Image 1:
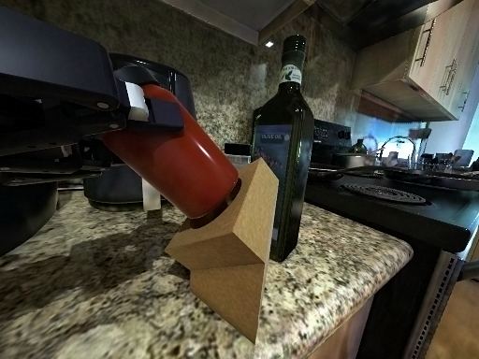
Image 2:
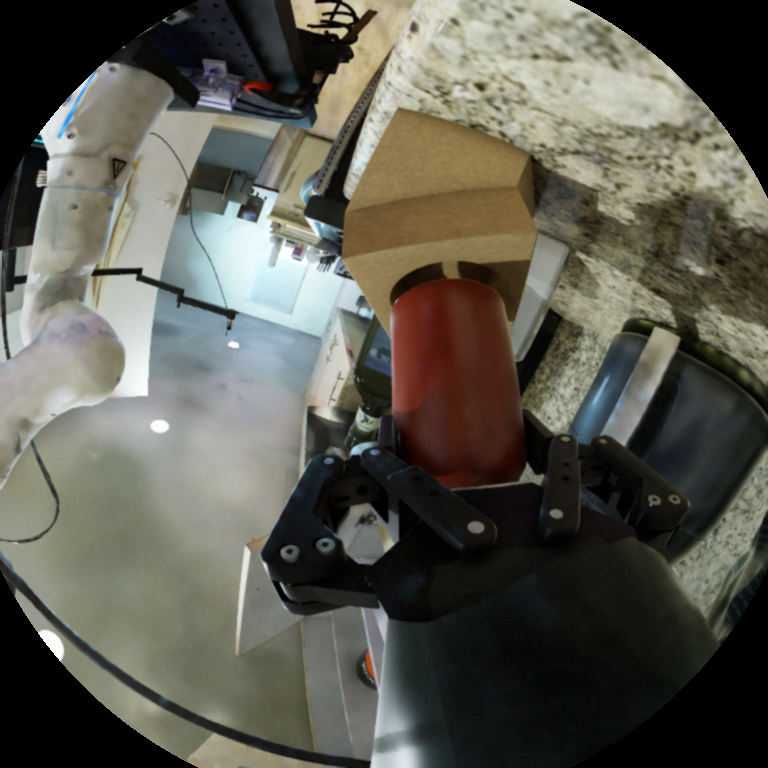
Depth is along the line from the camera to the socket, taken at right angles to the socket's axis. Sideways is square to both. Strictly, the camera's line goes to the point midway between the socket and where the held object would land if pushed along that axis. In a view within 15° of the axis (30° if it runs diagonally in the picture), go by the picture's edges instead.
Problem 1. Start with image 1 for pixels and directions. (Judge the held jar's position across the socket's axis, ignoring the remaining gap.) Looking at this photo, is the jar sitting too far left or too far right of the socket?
It's sitting too far right.
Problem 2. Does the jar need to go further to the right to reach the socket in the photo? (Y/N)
N
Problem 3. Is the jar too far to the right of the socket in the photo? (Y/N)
Y
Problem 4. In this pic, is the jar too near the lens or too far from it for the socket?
Too far
